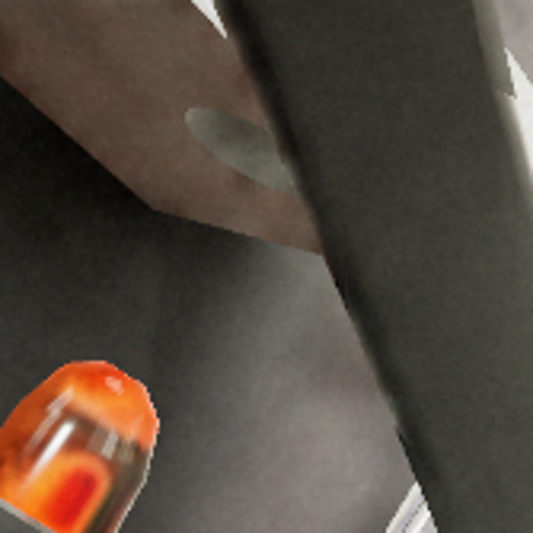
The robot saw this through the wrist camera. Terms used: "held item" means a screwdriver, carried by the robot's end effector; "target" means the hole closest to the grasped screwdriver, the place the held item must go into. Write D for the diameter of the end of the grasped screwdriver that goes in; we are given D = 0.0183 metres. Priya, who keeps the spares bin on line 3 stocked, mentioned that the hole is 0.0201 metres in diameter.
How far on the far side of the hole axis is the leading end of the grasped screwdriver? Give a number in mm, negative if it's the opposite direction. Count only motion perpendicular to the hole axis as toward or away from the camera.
-9.8
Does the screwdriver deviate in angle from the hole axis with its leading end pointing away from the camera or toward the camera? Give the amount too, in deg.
toward, 6°
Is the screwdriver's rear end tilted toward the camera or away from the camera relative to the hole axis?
away
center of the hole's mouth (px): [253, 153]
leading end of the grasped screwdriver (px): [124, 373]
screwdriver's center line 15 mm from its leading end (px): [57, 480]
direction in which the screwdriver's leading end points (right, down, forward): [0.53, -0.84, -0.09]
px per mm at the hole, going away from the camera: 2.4
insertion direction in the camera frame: [0.51, -0.86, 0.01]
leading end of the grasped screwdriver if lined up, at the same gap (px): [119, 379]
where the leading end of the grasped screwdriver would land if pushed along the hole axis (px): [268, 132]
